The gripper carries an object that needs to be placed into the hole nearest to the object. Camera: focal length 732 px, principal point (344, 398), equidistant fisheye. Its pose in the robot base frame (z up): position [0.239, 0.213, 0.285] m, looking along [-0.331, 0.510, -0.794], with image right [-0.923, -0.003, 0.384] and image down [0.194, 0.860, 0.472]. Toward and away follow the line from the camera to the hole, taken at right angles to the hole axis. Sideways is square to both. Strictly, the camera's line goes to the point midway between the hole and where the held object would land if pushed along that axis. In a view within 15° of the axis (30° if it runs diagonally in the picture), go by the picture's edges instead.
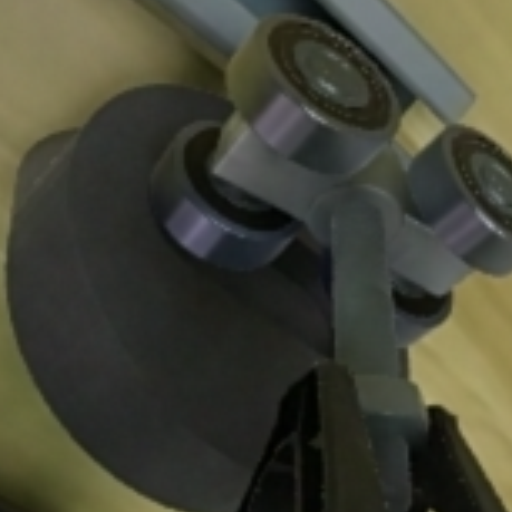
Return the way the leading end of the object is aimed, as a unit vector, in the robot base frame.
[0.40, 0.71, -0.57]
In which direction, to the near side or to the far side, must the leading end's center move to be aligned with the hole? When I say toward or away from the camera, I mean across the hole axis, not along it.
Far side
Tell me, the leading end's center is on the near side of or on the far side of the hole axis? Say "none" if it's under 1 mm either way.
Near side
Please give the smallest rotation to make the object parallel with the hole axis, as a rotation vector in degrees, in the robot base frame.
[-3, -6, -9]
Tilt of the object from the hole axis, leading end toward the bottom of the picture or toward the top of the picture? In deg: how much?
8 degrees down
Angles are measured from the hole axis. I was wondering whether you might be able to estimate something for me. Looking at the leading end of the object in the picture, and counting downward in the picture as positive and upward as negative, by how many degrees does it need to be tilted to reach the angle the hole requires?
-8°
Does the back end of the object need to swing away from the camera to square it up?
Yes
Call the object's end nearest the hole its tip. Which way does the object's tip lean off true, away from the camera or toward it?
Away
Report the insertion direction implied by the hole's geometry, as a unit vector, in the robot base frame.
[0.56, 0.61, -0.56]
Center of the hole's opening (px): (268, 264)
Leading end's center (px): (298, 250)
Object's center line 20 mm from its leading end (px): (347, 202)
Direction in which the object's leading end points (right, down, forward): [-0.59, 0.42, 0.69]
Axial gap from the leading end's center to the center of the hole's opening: 20.0 mm
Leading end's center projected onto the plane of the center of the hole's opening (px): (244, 288)
